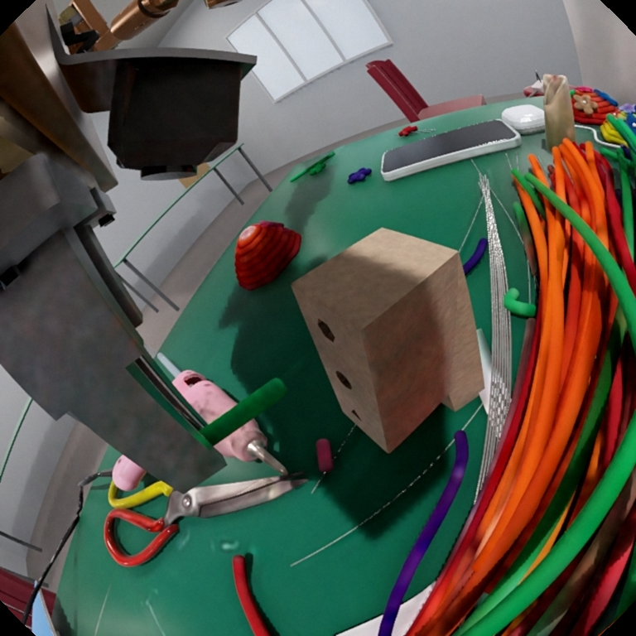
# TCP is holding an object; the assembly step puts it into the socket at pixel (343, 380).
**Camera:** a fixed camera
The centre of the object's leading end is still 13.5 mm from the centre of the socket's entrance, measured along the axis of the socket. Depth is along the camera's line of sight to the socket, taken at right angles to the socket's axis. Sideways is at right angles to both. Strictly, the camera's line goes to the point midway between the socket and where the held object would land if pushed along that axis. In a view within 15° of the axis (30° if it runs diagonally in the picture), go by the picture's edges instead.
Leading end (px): (283, 384)
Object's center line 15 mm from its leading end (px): (241, 414)
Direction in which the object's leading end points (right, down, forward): [0.78, -0.54, 0.33]
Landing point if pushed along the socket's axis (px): (320, 356)
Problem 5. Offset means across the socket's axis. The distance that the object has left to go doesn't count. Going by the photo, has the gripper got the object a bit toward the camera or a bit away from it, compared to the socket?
A bit away from the camera, 4.6 mm.
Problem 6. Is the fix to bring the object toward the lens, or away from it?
Toward the lens, 4.6 mm.
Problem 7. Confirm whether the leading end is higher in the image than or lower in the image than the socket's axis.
Higher
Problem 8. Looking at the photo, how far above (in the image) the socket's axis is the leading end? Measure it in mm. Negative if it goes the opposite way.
9.6
